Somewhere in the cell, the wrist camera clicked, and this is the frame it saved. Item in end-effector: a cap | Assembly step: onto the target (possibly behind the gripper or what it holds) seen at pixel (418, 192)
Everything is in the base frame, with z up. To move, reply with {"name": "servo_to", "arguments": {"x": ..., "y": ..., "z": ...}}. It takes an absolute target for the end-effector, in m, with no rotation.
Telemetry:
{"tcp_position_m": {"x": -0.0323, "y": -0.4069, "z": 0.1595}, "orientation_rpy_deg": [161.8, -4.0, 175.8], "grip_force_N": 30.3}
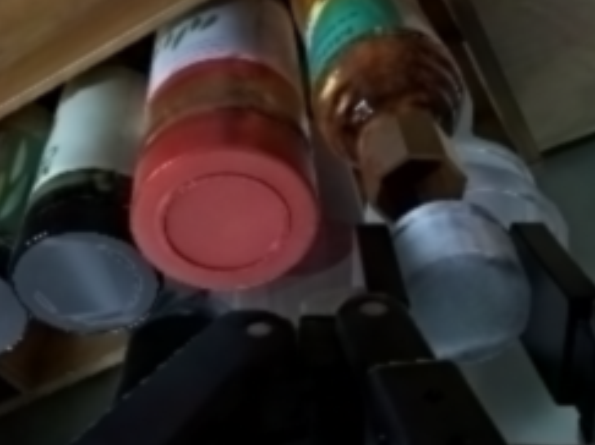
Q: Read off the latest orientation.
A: [161.8, -4.0, 175.8]

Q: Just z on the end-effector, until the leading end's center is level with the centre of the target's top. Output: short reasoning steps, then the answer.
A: Now at {"x": -0.0323, "y": -0.4069, "z": 0.1595}
Move by {"x": 0.0000, "y": 0.0000, "z": -0.0223}
x: -0.0323 + 0.0000 = -0.0323
y: -0.4069 + 0.0000 = -0.4069
z: 0.1595 - 0.0223 = 0.1372
Answer: {"name": "servo_to", "arguments": {"x": -0.0323, "y": -0.4069, "z": 0.1372}}
